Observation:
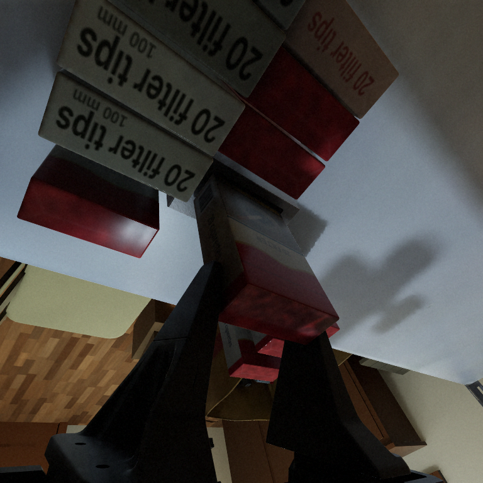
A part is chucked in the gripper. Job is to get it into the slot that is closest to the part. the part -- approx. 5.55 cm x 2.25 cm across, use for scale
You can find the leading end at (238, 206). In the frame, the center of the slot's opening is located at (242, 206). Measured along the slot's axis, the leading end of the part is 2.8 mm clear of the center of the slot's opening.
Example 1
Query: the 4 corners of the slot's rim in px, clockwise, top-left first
(216, 171), (284, 209), (263, 234), (196, 201)

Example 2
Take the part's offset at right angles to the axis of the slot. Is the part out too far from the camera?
No

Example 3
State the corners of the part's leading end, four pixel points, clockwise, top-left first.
(213, 171), (279, 212), (259, 235), (192, 200)

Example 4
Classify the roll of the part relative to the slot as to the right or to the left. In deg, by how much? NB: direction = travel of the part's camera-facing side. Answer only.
2 degrees right

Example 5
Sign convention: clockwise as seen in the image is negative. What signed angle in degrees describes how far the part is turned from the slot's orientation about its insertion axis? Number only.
-2

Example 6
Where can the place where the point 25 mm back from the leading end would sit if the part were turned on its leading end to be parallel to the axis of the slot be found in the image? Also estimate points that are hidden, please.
(248, 229)

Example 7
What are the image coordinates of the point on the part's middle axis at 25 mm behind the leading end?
(247, 230)

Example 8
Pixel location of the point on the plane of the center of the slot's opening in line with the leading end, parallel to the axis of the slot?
(237, 204)

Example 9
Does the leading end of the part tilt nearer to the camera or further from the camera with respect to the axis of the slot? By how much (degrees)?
0 degrees

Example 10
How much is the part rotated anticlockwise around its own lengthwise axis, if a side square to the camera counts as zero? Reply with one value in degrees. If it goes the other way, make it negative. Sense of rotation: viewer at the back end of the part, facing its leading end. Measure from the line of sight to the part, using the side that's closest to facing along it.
34

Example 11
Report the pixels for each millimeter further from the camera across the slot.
1.3
